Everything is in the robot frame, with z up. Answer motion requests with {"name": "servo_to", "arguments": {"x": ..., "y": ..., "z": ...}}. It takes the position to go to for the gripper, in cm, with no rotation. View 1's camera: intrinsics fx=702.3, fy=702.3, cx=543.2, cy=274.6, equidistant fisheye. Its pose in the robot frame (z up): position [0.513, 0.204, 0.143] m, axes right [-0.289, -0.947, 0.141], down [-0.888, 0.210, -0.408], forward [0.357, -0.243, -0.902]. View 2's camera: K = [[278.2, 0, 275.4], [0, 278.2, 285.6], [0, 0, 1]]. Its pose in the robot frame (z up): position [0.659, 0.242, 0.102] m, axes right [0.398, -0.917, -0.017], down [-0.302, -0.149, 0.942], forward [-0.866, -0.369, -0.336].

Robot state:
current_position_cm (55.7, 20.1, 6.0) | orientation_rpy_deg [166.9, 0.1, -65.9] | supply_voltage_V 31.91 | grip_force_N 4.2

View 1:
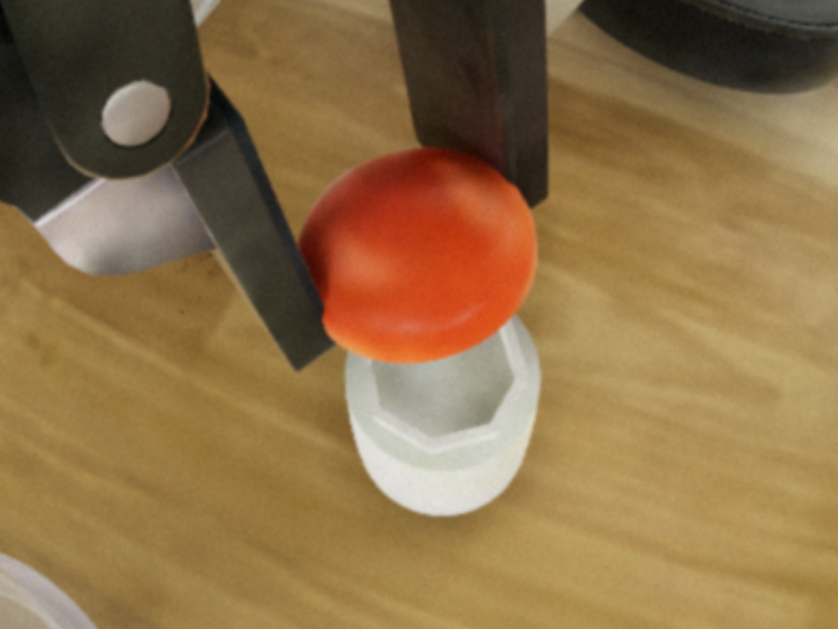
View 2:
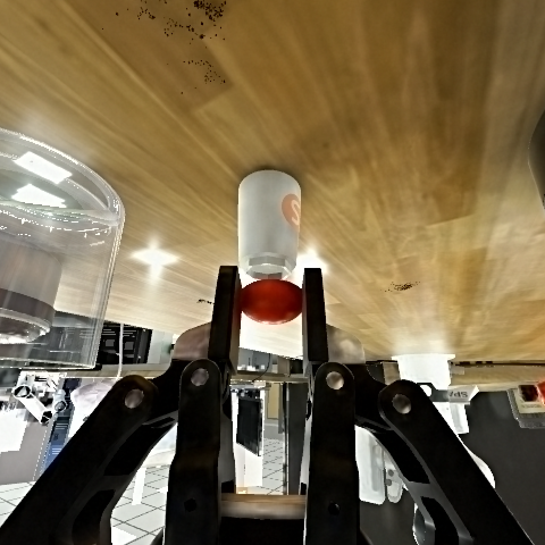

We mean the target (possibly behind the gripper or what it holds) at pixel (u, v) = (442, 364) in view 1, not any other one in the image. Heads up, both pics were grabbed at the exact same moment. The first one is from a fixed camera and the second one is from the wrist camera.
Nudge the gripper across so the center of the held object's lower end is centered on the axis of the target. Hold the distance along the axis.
{"name": "servo_to", "arguments": {"x": 54.8, "y": 20.0, "z": 6.0}}
